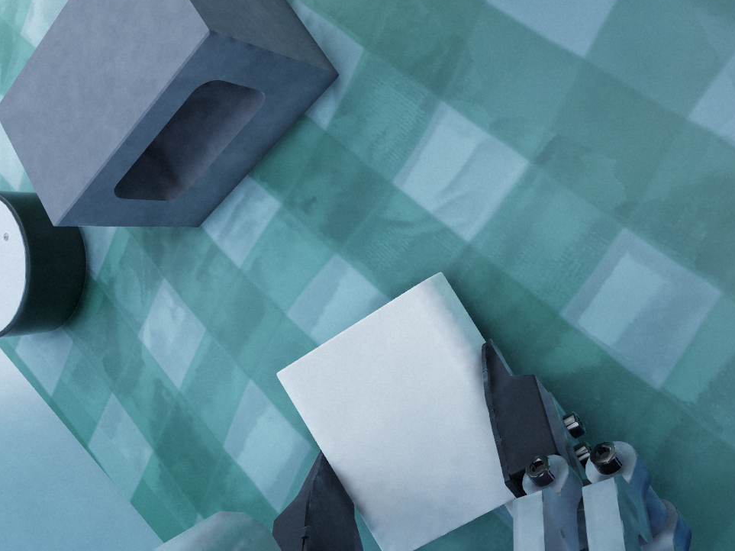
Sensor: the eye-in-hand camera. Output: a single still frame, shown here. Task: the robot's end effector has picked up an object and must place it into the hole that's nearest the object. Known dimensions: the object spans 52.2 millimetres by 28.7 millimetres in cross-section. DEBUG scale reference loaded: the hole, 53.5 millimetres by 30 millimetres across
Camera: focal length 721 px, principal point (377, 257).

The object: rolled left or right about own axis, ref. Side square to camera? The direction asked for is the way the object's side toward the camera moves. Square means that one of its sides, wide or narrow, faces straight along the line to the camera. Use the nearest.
left
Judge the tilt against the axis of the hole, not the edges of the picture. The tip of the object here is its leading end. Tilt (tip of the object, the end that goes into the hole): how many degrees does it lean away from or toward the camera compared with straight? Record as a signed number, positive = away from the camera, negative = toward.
-12°
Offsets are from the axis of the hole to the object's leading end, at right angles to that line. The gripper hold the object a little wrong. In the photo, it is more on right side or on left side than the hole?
Right side
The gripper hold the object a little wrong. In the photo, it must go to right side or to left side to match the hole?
Left side
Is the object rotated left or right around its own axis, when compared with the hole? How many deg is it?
right, 11°
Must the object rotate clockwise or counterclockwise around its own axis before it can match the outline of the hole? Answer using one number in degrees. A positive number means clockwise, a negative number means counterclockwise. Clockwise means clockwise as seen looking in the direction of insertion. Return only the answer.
-11
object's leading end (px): (359, 321)
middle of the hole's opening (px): (190, 145)
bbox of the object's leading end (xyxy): [268, 269, 444, 377]
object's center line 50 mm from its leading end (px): (453, 474)
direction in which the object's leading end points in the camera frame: [-0.53, -0.85, 0.08]
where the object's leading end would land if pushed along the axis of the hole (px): (231, 120)
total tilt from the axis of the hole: 12°
